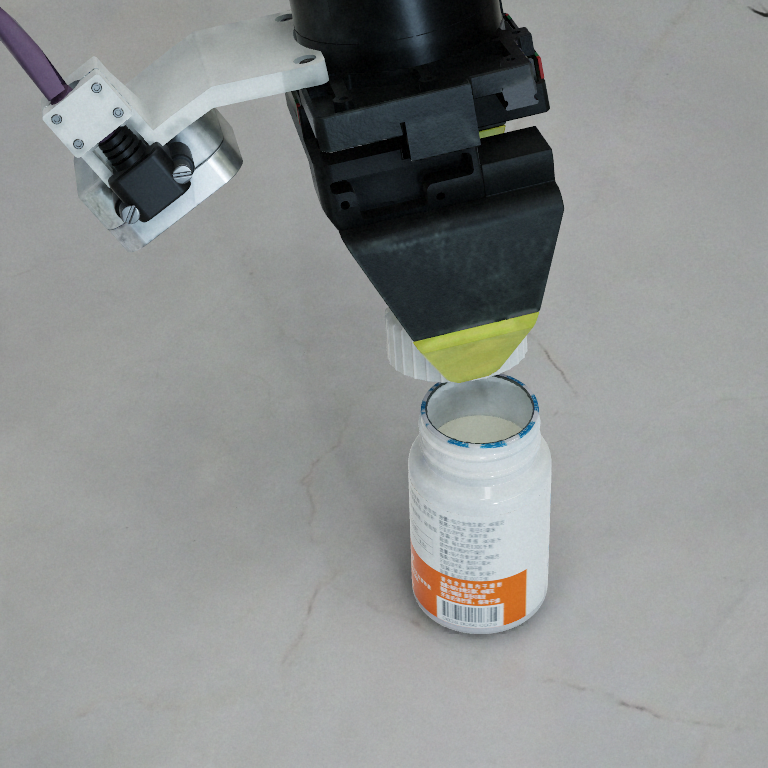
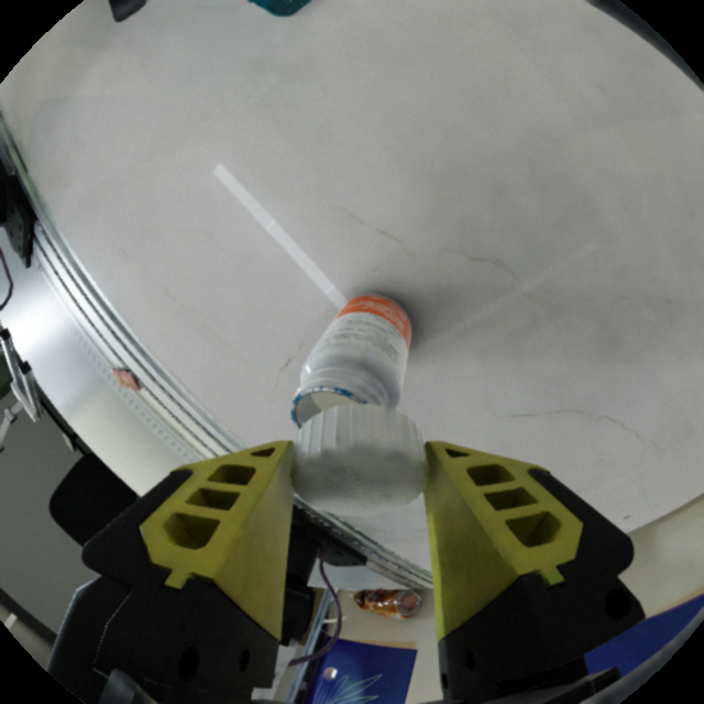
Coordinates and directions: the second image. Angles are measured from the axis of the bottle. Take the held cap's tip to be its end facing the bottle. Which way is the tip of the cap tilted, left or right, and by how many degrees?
Left, 14 degrees
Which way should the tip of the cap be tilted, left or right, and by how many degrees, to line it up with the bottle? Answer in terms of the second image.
Right, 14 degrees
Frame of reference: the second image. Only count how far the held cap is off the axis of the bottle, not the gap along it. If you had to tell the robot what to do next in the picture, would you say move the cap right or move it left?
I'd say move it left.
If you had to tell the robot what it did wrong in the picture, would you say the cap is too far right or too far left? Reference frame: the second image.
I'd say it's too far right.
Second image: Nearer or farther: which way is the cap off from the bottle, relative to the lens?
Nearer
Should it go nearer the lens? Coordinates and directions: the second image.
No
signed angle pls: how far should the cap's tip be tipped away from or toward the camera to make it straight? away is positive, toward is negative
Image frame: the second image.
-4°
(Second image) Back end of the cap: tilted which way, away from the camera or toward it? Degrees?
Toward the camera, 4°
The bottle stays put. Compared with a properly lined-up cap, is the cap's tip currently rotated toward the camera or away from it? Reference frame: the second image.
The tip is rotated 4° away from the camera.
